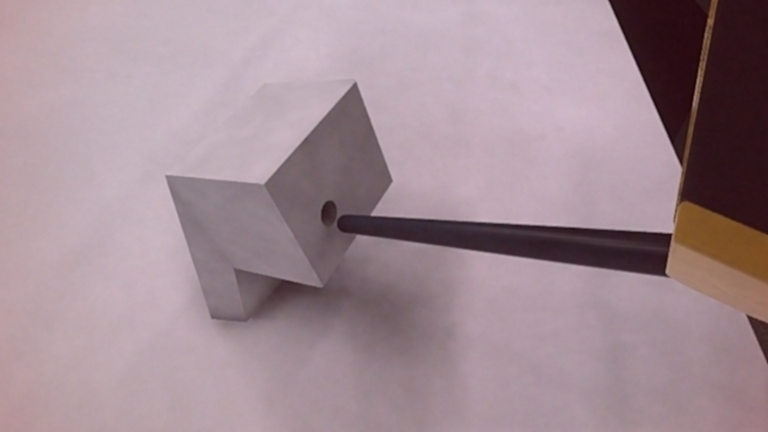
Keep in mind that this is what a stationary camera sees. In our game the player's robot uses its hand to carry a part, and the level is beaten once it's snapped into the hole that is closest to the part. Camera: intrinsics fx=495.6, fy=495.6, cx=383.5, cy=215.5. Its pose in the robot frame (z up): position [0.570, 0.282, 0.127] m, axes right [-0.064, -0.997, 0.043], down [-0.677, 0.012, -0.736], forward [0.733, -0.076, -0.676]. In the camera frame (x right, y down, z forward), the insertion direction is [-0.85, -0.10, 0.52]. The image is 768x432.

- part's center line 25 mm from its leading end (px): (433, 232)
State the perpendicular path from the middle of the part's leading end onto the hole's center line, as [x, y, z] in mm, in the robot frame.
[0.5, 0.6, 2.3]
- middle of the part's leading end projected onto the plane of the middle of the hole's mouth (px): (331, 222)
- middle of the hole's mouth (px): (329, 213)
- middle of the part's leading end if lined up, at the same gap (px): (336, 214)
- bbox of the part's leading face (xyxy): [333, 214, 344, 232]
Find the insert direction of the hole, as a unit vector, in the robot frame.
[0.50, 0.81, -0.31]
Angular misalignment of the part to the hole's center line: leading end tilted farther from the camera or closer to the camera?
farther
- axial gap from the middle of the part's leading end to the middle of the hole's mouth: 2.2 mm
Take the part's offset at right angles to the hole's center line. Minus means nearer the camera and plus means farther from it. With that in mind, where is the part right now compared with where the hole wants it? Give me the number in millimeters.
+1.5 mm
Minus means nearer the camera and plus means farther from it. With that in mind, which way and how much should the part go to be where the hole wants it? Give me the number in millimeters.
-1.5 mm
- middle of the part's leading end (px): (339, 223)
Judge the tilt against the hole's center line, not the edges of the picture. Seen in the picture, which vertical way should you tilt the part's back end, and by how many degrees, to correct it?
Down, 1.7°
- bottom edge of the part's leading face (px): (338, 232)
